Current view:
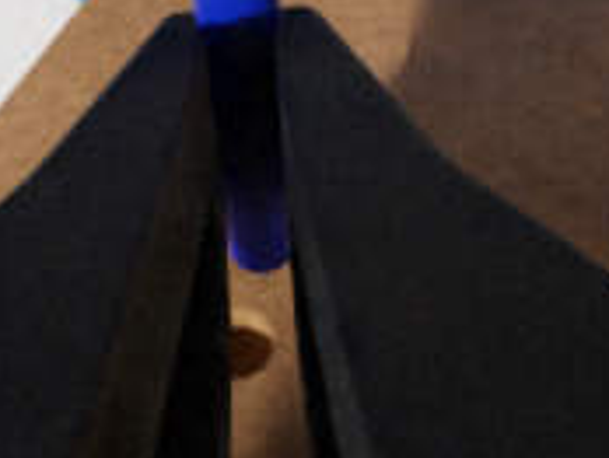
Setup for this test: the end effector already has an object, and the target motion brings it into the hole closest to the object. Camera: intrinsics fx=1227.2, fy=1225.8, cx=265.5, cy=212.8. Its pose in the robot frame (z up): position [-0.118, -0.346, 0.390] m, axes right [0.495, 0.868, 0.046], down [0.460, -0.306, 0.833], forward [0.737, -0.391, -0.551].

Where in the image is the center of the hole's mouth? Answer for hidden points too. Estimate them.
(234, 342)
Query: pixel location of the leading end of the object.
(262, 244)
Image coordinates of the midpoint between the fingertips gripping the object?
(246, 76)
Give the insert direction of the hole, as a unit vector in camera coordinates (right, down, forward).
[0.07, 0.55, 0.83]
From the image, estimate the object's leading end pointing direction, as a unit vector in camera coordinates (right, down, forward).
[0.06, 0.61, 0.79]
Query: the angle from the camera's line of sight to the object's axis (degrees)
36°
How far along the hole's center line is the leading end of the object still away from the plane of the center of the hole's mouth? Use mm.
14.4 mm
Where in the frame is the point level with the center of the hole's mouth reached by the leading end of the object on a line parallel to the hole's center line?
(273, 322)
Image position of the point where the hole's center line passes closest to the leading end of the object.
(218, 266)
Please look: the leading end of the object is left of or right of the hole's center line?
Right
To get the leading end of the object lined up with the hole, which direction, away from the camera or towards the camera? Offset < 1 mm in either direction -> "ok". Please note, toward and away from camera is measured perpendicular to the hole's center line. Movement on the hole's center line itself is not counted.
Towards
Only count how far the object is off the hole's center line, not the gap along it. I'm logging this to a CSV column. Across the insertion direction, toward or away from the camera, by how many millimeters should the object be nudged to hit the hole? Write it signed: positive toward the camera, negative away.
1.5
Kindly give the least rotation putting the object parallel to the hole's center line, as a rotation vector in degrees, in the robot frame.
[2, 4, 1]
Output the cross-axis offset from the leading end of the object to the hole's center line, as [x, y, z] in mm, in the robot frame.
[-1.7, -3.5, 1.9]
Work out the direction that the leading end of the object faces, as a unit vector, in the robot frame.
[0.89, -0.44, 0.08]
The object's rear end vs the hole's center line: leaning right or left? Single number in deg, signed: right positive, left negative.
1
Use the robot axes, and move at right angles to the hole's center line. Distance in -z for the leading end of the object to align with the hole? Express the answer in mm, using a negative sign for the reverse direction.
-1.9
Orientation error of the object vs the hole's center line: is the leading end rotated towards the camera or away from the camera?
Towards
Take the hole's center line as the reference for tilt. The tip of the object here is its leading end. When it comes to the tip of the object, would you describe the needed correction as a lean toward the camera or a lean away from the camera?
Away
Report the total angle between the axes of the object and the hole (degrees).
4°
